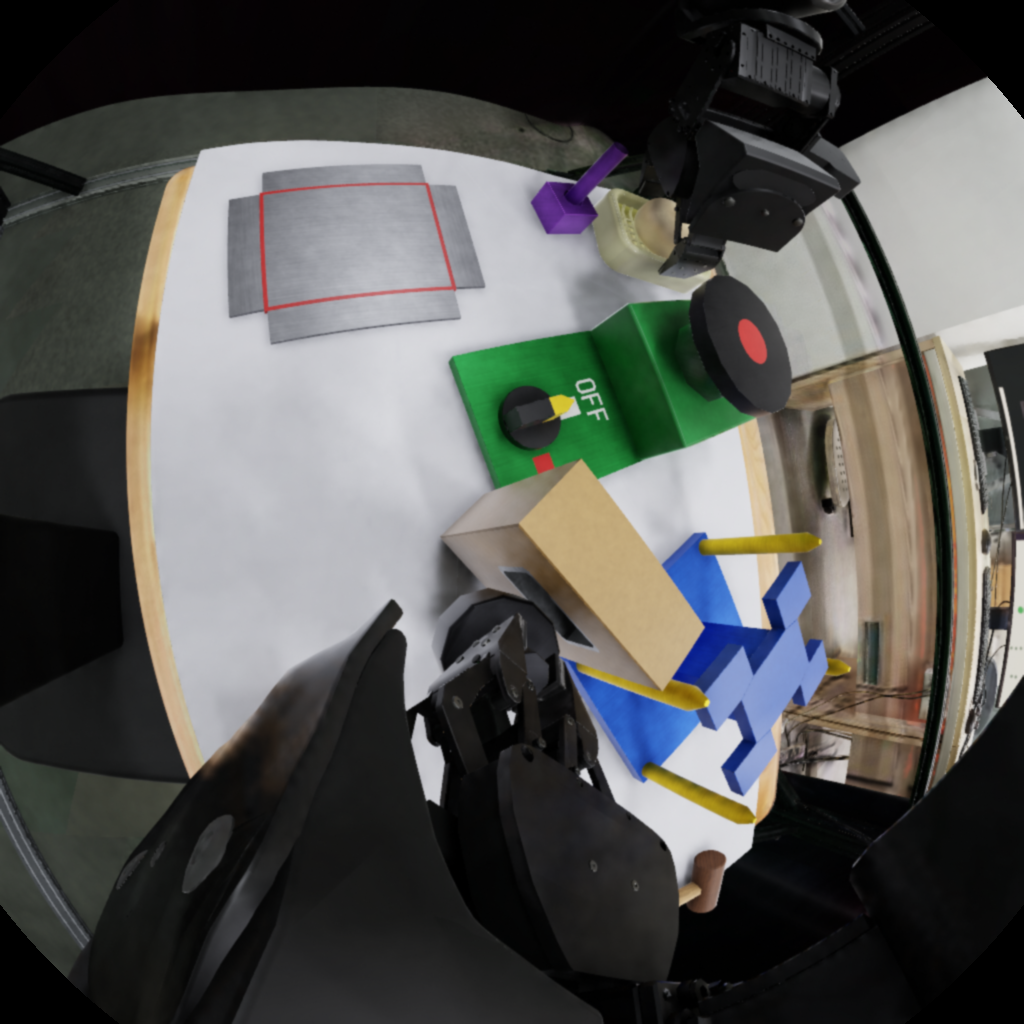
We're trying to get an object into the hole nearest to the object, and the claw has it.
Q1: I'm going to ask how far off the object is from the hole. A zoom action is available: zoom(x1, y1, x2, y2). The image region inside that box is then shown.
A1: zoom(460, 540, 640, 720)
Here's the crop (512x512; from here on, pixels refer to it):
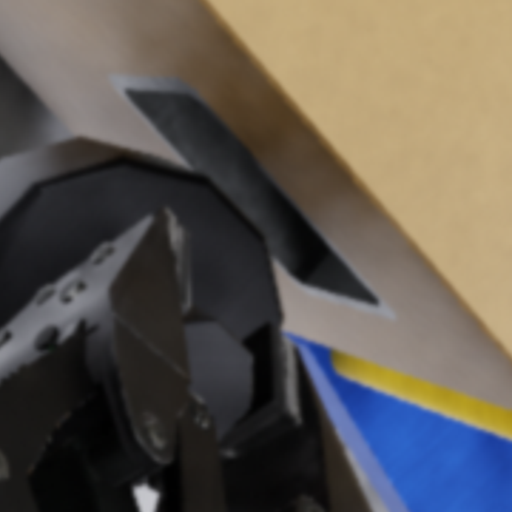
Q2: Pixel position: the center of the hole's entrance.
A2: (251, 198)
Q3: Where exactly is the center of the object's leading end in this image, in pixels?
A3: (209, 194)
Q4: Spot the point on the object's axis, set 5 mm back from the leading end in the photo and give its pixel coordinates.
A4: (191, 214)
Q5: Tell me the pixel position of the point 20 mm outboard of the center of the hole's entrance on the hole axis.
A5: (179, 280)
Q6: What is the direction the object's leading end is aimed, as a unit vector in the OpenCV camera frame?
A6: [0.68, -0.68, 0.27]
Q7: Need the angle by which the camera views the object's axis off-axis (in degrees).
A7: 82 deg
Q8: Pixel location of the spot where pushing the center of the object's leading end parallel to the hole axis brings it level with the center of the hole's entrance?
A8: (226, 176)
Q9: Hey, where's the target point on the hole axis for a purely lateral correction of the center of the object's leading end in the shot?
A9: (235, 216)
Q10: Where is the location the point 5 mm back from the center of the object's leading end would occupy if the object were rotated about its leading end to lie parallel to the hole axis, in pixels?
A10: (191, 214)
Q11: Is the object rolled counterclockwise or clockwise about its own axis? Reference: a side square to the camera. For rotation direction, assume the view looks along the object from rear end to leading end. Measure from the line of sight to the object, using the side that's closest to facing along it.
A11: Clockwise
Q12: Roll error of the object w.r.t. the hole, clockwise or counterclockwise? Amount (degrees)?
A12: Counterclockwise, 2 deg
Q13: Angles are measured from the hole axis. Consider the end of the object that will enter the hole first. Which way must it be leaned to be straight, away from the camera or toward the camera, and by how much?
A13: Away from the camera, 6°
